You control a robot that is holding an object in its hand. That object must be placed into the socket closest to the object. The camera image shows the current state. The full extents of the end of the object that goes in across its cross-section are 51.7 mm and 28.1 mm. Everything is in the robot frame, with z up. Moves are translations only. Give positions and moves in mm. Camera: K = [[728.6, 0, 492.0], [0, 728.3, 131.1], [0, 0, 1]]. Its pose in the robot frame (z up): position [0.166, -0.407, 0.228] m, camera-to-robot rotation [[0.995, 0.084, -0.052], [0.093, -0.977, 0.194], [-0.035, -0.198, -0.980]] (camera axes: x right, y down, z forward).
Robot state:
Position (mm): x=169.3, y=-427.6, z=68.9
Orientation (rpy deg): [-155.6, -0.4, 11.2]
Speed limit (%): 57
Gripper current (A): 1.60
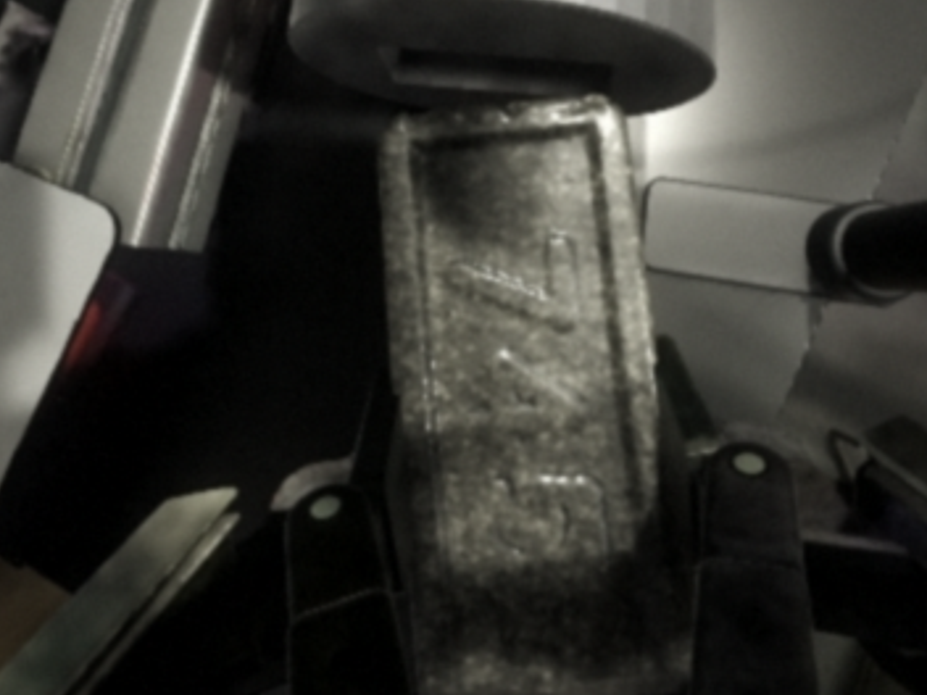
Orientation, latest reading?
[-155.6, -0.4, 11.2]

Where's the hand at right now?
x=169.3, y=-427.6, z=68.9
